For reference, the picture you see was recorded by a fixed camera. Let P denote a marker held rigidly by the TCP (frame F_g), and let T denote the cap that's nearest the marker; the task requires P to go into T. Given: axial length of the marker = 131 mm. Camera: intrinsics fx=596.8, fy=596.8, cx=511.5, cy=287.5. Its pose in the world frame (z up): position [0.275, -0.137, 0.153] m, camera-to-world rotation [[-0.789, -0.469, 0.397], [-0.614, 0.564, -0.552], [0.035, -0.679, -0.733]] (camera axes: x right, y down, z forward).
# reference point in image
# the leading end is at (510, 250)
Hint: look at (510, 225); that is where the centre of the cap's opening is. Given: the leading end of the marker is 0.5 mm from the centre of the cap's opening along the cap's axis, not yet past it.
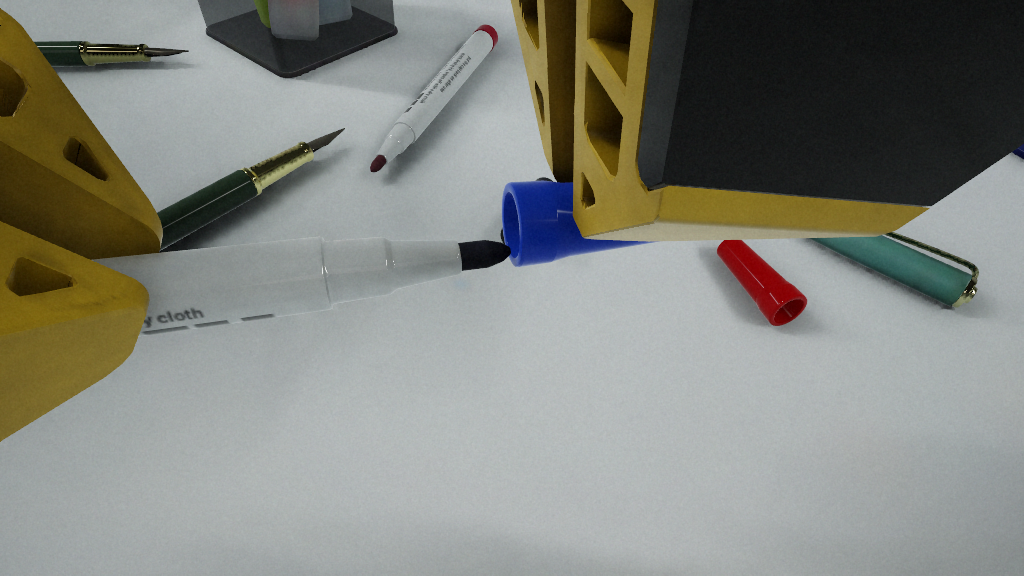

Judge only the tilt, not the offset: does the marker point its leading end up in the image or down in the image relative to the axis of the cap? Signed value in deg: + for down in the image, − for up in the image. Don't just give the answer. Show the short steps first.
Leading end at (510, 250)
30 mm back along its center line: (321, 273)
If it were straight, that would be at (320, 271)
The difference has a component of 2.4 px down in the image
At about 6.51 px/mm, that's 2.4 / 6.51 = 0.4 mm
Its back end leans asin(0.4 / 30) = 1° that way, so its leading end points up in the image
=> -1

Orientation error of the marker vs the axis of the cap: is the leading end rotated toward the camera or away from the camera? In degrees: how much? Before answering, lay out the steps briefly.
If it were straight, the marker would be seen about 77° from end-on
It's seen about 78° from end-on
Its back end leans 78 - 77 = 1° away from the camera, so its leading end points toward the camera
=> Toward, 1°

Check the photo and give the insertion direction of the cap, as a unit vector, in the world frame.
[-0.62, -0.78, -0.04]

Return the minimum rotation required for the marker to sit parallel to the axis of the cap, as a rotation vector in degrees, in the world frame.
[1, -1, 0]

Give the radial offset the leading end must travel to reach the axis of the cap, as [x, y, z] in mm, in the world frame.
[2.1, -1.8, 3.1]

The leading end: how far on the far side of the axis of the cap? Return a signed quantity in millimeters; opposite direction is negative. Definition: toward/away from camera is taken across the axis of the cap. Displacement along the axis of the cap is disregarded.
0.1

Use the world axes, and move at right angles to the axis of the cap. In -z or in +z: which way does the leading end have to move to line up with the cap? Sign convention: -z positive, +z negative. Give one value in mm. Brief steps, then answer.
Move down in the image ≈ -4.1 mm, along [-0.51, 0.45, -0.73]
Move away from the camera ≈ -0.1 mm, along [0.59, -0.43, -0.68]
z: -4.1 × -0.73 + -0.1 × -0.68 = 3.1 mm
=> -3.1
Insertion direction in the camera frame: [0.97, -0.12, 0.21]
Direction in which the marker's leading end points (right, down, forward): [0.97, -0.13, 0.20]
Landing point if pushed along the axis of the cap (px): (513, 250)
